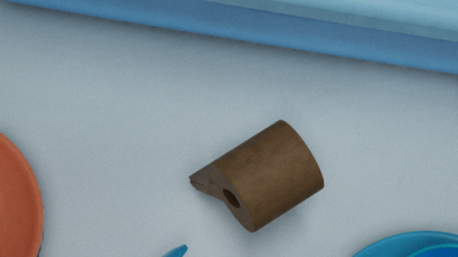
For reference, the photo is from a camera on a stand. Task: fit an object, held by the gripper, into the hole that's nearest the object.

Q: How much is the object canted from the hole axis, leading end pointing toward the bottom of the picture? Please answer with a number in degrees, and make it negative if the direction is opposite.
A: -3

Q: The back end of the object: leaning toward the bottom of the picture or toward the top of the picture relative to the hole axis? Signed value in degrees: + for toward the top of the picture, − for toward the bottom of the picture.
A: -3

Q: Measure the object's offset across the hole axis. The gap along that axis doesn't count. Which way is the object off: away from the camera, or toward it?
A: toward

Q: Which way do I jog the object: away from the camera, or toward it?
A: away

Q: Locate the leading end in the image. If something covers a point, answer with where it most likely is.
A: (185, 246)

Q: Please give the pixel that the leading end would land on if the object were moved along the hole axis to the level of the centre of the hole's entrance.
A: (242, 210)
